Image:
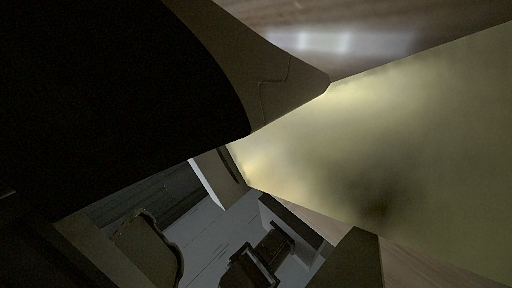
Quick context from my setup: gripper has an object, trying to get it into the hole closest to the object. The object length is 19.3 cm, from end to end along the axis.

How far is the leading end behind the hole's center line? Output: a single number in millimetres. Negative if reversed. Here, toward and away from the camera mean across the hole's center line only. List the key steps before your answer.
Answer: Leading end at (232, 156), hole at (220, 155)
Gap along the axis ≈ 6.4 mm
Pushed straight in, it lands at (229, 156)
Its miss has a component of 8.9 px away from the viewer
Scale that way ≈ 0.84 px/mm
Offset = 8.9 / 0.84 = 10.6 mm
Answer: 10.6
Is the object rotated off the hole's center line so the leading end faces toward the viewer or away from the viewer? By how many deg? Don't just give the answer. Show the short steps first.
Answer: Leading end at (232, 156)
50 mm back along its center line: (258, 159)
If it were straight, that would be at (257, 160)
The difference has a component of 0.4 px away from the viewer
At about 0.98 px/mm, that's 0.4 / 0.98 = 0.4 mm
Its tail end leans asin(0.4 / 50) = 0° that way
Answer: 0°
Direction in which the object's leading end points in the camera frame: [-0.56, 0.02, 0.83]
